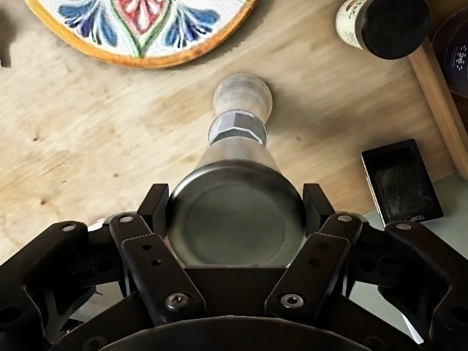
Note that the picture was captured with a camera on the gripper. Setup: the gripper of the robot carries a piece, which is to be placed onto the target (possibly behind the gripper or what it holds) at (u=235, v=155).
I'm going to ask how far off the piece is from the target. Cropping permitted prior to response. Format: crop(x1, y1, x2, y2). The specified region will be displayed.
crop(170, 70, 340, 240)
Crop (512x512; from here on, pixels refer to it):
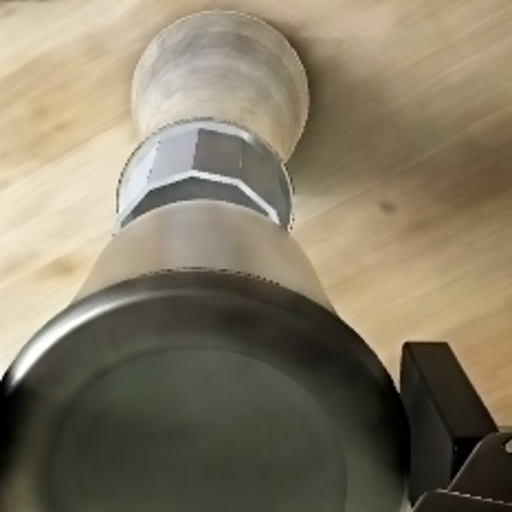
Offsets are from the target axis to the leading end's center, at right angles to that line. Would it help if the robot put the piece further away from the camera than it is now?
Yes
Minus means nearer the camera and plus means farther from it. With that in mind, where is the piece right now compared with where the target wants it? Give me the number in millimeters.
-4.1 mm
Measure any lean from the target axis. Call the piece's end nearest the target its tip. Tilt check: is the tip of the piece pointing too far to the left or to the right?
left
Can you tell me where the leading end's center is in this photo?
(203, 314)
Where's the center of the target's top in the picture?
(198, 258)
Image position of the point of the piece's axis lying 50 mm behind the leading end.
(198, 440)
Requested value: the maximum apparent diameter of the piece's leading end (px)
241 px
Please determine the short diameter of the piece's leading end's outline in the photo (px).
220 px
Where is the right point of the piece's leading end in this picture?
(322, 327)
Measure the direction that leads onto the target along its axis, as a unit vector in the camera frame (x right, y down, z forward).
[0.05, -0.39, 0.92]
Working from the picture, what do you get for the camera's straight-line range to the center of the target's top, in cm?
27.0 cm
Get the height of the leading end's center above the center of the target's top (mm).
42.3 mm
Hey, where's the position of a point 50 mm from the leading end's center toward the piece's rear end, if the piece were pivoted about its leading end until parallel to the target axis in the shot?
(190, 437)
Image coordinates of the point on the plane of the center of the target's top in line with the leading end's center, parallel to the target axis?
(210, 243)
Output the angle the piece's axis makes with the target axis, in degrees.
2°
